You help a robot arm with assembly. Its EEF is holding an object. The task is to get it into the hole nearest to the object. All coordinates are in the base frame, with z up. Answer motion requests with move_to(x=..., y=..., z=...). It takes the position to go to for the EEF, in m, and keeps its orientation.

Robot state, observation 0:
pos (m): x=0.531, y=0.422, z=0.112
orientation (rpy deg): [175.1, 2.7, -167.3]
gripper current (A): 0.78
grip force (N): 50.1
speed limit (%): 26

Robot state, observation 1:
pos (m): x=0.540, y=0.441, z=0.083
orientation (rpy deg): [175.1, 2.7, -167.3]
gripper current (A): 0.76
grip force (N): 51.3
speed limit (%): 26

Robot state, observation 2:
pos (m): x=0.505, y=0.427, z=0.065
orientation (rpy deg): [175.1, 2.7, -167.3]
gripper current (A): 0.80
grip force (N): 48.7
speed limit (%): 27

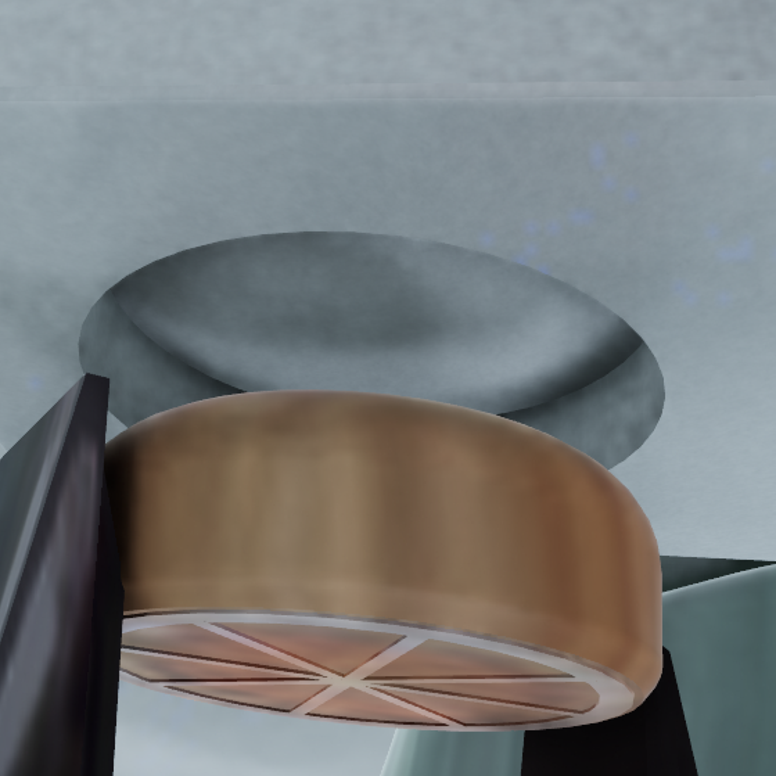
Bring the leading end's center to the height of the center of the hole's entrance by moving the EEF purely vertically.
move_to(x=0.505, y=0.427, z=0.055)
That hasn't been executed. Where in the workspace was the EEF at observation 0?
x=0.531, y=0.422, z=0.112
